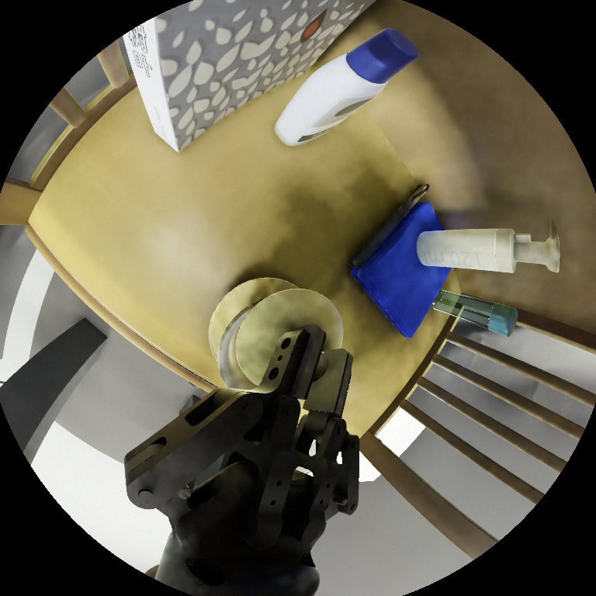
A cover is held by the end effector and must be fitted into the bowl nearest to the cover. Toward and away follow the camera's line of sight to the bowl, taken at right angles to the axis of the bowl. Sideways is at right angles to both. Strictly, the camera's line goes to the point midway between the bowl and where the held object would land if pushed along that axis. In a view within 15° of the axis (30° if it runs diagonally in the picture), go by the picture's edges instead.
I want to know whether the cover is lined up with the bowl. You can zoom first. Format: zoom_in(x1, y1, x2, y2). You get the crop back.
zoom_in(150, 180, 430, 460)
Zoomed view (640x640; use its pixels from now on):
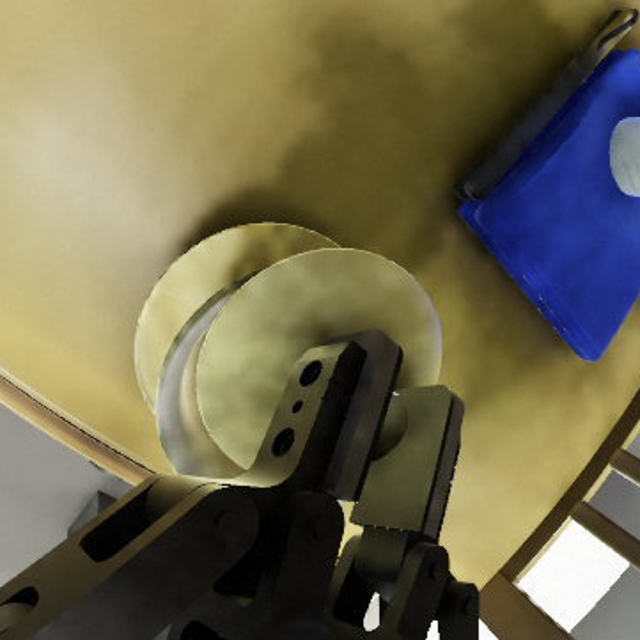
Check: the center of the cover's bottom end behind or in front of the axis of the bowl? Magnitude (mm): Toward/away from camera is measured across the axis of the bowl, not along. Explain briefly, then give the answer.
Leading end at x=327, y=376, bowl at x=303, y=403
Gap along the axis ≈ 6.6 mm
Pushed straight in, it lands at x=319, y=367
Its miss has a component of 18.7 px toward the viewer
Scale that way ≈ 2.8 px/mm
Offset = 18.7 / 2.8 = 6.7 mm
So: 6.7 mm in front
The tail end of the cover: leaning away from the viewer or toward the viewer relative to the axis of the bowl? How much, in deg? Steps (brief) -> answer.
If it were straight, the cover would be seen about 33° from end-on
It's seen about 34° from end-on
Its tail end leans 34 - 33 = 1° away from the viewer, so its leading end points toward the viewer
So: 1 degree away
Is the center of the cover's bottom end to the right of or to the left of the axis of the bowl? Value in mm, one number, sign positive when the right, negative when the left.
10.6
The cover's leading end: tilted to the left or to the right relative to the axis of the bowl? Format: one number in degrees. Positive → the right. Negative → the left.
2
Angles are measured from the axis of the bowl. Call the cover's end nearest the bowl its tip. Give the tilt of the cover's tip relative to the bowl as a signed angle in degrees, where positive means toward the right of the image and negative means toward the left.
+2°
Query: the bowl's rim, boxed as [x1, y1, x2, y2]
[163, 271, 422, 510]
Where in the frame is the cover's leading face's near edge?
x=252, y=277
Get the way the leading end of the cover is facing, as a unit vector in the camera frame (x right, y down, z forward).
[-0.36, -0.25, 0.90]
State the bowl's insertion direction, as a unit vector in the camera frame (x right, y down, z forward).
[-0.39, -0.22, 0.90]
